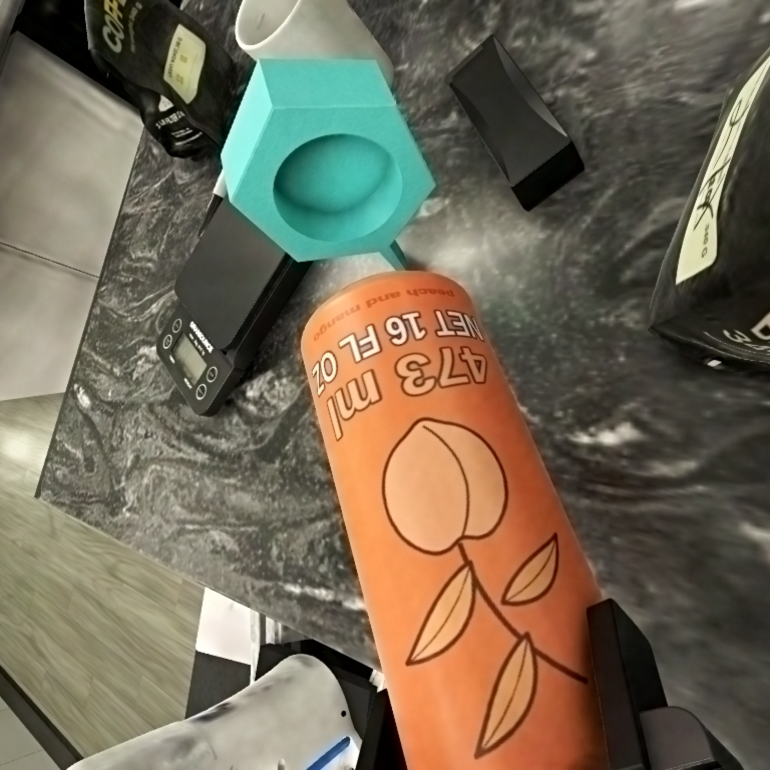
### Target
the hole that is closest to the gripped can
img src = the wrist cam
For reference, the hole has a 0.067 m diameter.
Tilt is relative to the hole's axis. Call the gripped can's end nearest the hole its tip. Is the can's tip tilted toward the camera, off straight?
Yes.
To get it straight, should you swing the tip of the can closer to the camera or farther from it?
farther
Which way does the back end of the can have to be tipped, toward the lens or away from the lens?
Toward the lens
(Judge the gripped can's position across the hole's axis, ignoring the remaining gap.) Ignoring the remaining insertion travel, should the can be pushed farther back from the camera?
Yes.
